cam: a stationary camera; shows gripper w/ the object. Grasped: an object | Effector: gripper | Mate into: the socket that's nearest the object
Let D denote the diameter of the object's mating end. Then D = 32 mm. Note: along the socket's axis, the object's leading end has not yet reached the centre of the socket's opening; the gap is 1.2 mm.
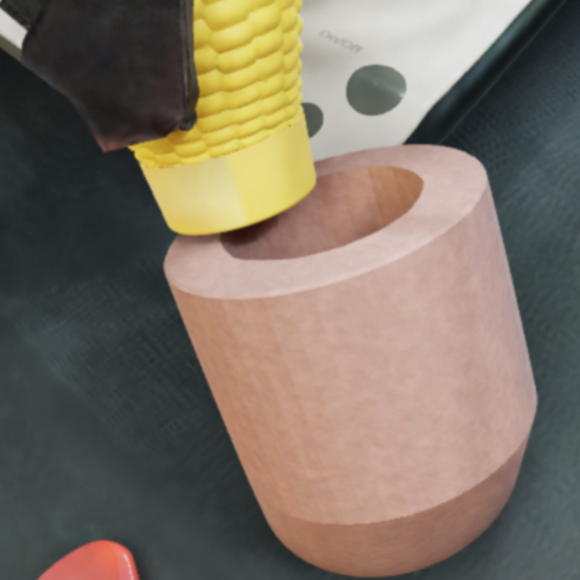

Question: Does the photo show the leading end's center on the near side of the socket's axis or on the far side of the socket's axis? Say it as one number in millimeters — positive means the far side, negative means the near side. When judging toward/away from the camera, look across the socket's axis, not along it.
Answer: 12.2
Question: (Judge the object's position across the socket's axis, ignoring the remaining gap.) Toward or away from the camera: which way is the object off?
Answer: Away from the camera
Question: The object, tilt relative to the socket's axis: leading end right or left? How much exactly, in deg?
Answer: 1° left
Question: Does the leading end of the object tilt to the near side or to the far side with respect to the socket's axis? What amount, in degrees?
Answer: 0°
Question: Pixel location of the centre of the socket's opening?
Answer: [321, 209]
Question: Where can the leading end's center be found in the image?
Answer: [242, 202]
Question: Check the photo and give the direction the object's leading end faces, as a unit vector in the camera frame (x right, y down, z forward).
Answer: [0.28, 0.92, 0.27]
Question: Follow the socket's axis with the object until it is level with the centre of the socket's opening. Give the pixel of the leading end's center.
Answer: [244, 209]
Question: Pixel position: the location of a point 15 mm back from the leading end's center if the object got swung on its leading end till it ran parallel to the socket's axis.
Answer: [214, 119]
